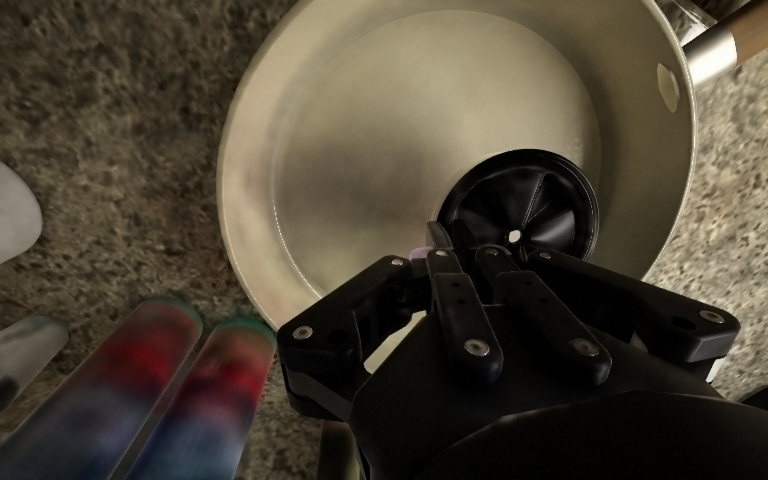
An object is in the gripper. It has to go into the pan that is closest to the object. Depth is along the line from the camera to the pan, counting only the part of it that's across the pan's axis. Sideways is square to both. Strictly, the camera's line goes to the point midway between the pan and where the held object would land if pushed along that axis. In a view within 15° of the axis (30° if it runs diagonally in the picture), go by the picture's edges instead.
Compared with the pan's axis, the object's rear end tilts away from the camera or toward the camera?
toward
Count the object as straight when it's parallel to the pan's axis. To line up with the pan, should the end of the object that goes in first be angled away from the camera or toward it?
toward
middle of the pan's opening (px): (459, 229)
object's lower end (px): (499, 225)
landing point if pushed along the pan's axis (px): (497, 223)
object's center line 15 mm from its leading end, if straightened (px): (509, 235)
